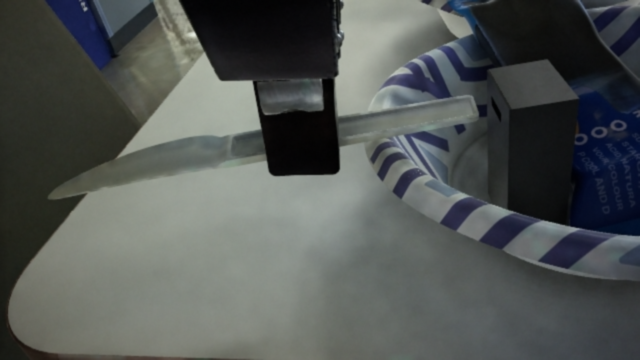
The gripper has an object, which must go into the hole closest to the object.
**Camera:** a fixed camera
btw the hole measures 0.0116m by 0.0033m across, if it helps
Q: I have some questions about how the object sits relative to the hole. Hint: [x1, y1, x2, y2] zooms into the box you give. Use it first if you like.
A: [360, 30, 530, 200]
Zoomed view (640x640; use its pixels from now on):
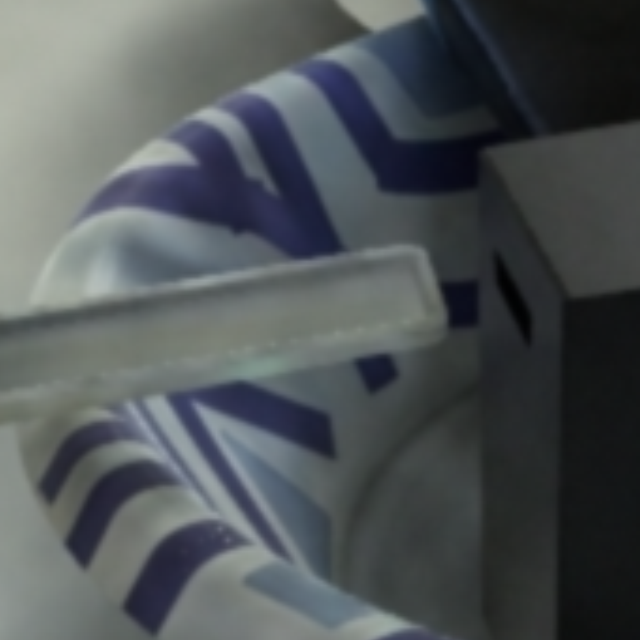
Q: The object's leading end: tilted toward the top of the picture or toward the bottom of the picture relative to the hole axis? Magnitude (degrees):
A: Up, 1°
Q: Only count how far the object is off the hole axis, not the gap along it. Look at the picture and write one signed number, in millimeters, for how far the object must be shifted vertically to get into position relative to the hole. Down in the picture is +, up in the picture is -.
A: +1 mm
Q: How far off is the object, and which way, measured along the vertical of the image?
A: 1 mm toward the top
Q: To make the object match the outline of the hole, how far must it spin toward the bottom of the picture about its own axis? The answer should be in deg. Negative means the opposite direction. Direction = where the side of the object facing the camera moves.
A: -12
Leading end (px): (437, 292)
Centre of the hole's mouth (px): (512, 298)
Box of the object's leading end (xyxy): [422, 244, 452, 339]
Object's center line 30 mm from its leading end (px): (64, 362)
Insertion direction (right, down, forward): [0.98, -0.15, -0.12]
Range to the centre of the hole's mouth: 16.9 cm
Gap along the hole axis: 6 mm
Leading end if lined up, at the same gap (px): (438, 310)
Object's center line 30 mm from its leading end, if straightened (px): (62, 353)
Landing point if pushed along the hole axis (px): (512, 280)
